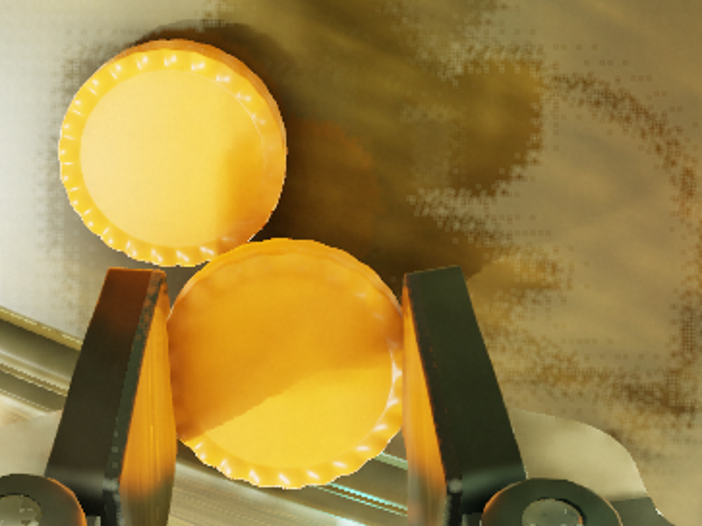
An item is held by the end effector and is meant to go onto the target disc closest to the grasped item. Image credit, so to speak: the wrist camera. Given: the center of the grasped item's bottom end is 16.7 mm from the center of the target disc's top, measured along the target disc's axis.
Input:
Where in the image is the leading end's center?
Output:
(286, 356)
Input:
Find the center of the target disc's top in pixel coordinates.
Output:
(169, 163)
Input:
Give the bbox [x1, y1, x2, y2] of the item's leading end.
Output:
[163, 237, 410, 462]
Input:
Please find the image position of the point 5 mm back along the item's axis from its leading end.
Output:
(285, 372)
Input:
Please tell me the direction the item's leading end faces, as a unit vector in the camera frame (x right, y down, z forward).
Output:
[0.00, -0.24, 0.97]
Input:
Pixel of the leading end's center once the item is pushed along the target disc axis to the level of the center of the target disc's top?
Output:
(289, 296)
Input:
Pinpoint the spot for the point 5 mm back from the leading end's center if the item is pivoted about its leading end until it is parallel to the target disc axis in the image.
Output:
(285, 377)
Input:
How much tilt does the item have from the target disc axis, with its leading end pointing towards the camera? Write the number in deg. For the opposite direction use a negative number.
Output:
-7
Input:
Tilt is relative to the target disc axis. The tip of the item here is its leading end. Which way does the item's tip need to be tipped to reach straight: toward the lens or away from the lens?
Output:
Toward the lens, by 7°.
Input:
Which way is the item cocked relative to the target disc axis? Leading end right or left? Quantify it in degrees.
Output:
right, 1°
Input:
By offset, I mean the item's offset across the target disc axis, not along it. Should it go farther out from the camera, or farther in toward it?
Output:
Farther in toward the camera, 16.4 mm.
